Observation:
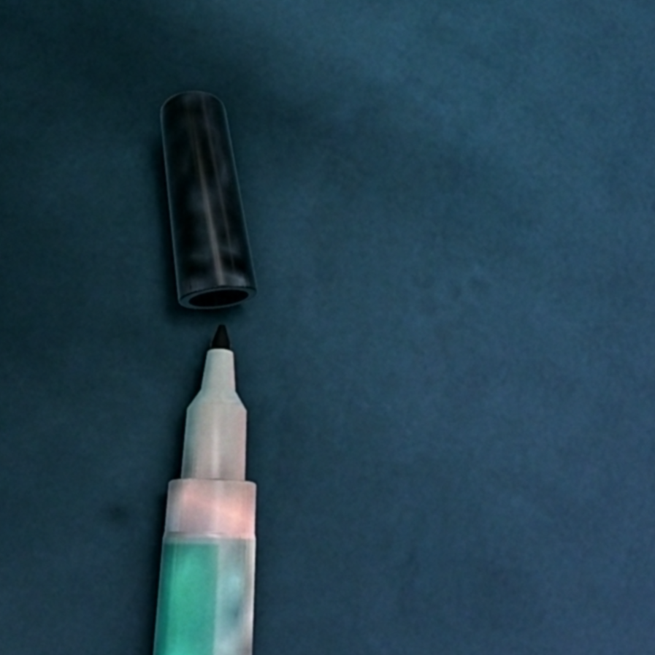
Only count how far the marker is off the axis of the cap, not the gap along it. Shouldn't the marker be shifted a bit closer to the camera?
Yes

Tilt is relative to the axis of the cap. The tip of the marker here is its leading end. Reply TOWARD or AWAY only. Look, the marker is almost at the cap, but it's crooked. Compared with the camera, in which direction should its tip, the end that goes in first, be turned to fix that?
TOWARD

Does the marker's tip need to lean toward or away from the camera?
It needs to lean toward the camera.

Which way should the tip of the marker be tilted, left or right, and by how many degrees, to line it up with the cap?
Left, 10.3 degrees

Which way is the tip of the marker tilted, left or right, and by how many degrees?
Right, 10.3 degrees
